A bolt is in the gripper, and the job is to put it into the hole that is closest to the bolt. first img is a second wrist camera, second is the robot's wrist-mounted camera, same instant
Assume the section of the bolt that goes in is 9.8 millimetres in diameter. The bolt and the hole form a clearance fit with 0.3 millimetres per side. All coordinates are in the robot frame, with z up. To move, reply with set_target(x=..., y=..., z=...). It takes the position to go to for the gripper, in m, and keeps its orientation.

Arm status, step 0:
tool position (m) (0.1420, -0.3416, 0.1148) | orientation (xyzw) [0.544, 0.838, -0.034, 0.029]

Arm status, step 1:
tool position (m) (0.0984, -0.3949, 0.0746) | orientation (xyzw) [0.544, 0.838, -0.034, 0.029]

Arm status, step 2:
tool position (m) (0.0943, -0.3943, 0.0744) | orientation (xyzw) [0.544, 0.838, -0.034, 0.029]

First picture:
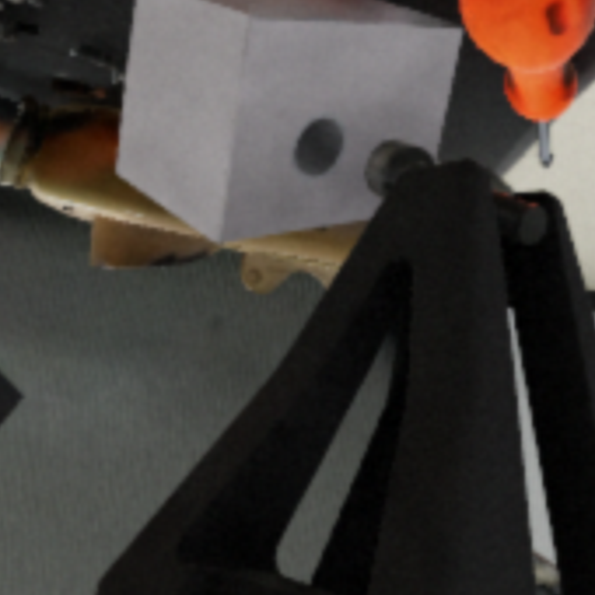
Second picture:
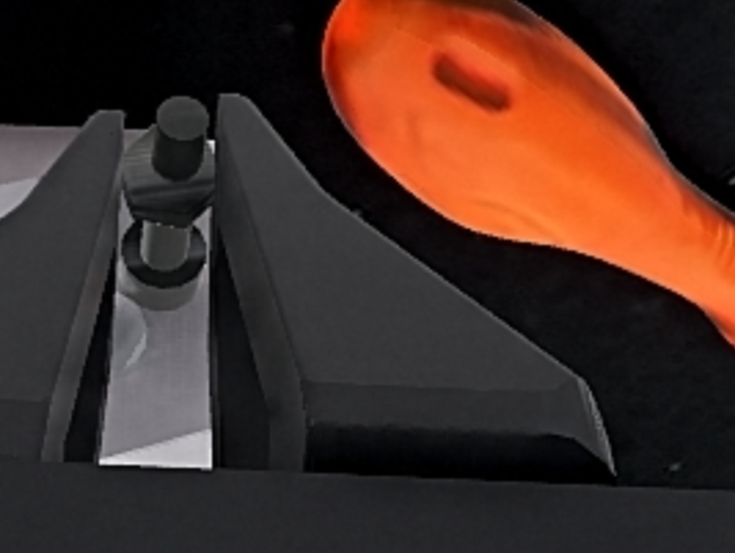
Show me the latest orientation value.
[0.544, 0.838, -0.034, 0.029]
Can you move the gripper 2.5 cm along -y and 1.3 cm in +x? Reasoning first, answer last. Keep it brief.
Now at (0.0943, -0.3943, 0.0744)
Move by (0.0130, -0.0250, 0.0000)
x: 0.0943 + 0.0130 = 0.1073
y: -0.3943 - 0.0250 = -0.4193
z: 0.0744 + 0.0000 = 0.0744
Final answer: set_target(x=0.1073, y=-0.4193, z=0.0744)
